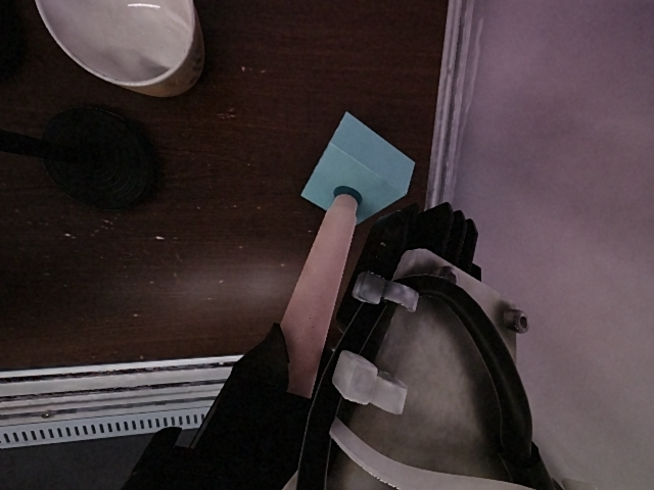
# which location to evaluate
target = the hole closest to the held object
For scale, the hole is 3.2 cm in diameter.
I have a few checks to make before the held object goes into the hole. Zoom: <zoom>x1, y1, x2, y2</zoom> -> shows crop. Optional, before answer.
<zoom>270, 170, 410, 310</zoom>
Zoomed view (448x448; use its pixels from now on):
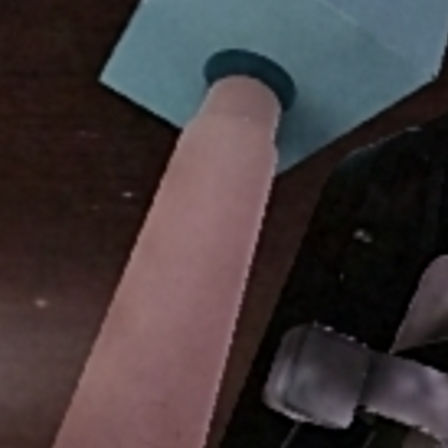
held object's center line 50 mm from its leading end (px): (203, 224)
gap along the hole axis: 5 mm
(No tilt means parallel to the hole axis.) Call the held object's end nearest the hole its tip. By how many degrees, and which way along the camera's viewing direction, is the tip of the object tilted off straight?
10° away from the camera
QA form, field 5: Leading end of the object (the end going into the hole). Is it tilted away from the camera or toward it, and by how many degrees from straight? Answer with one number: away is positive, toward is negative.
10°
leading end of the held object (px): (244, 102)
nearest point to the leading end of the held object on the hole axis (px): (244, 96)
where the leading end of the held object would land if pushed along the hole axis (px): (248, 90)
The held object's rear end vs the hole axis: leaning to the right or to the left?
right
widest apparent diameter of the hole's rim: 98 px
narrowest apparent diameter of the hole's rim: 60 px
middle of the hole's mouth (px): (249, 84)
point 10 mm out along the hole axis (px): (239, 108)
